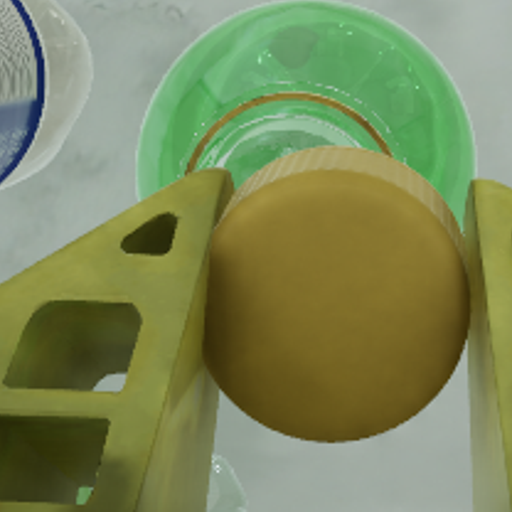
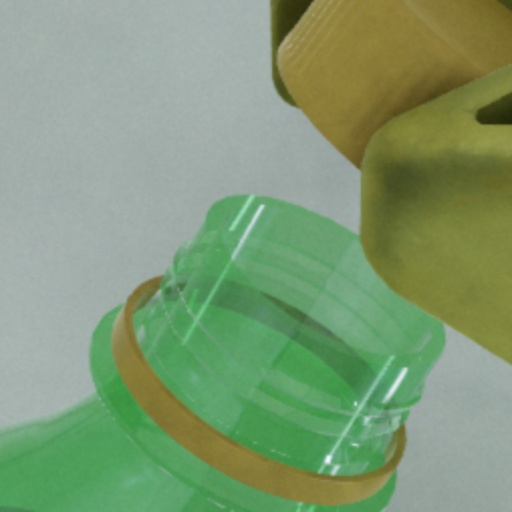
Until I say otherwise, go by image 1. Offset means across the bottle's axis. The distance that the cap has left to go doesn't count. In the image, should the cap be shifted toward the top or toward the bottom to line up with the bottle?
Toward the top
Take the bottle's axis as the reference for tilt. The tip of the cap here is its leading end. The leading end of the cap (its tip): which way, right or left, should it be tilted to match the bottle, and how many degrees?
Left, 2°
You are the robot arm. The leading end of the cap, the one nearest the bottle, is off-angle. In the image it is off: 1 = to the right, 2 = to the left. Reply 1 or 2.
1
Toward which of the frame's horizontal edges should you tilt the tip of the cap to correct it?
Toward the bottom edge
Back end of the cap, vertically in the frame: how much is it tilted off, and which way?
5°, down
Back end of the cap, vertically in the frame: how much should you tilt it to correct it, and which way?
5°, up
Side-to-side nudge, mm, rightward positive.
-6.6 mm
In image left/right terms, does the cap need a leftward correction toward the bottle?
Yes
